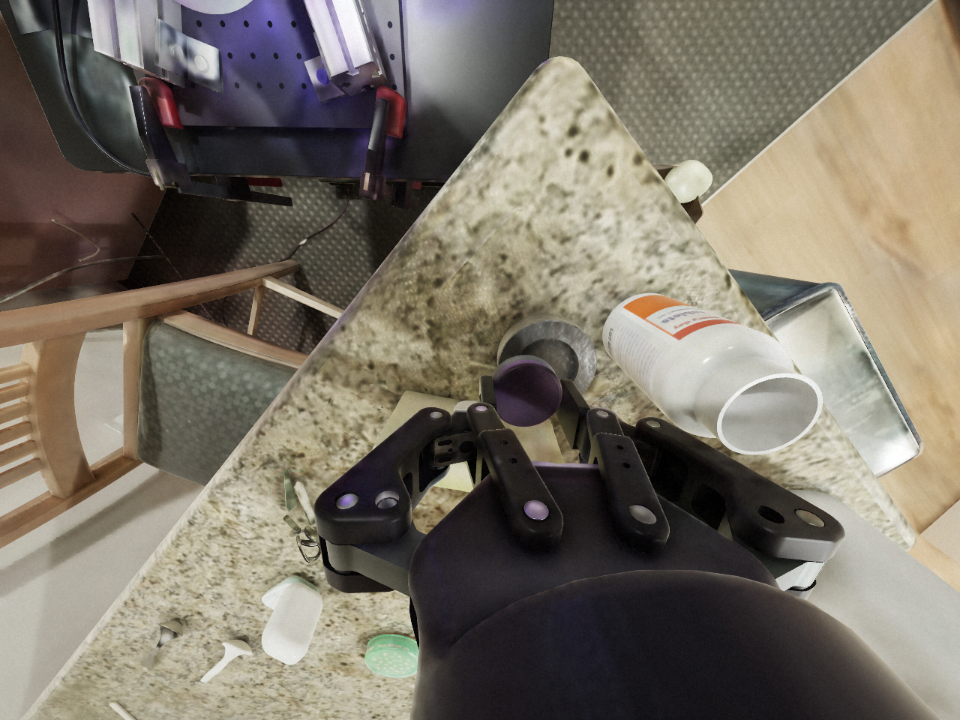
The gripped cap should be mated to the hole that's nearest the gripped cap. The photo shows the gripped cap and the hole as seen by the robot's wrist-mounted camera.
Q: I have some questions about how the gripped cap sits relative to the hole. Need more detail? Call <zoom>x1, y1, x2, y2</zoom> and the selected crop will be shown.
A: <zoom>430, 240, 640, 450</zoom>
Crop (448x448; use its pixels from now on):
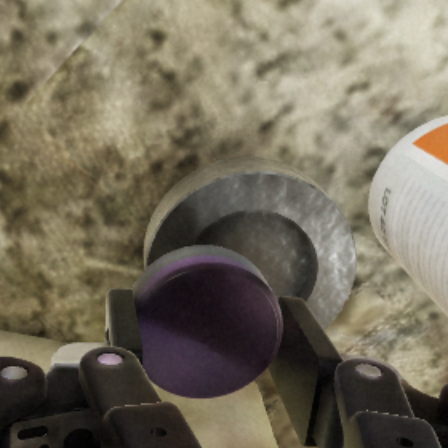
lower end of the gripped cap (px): (198, 311)
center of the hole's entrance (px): (249, 273)
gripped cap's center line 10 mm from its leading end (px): (204, 329)
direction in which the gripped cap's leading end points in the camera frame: [-0.03, -0.38, 0.93]
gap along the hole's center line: 25.0 mm
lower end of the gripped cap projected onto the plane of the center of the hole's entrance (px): (190, 273)
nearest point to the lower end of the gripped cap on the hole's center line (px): (264, 312)
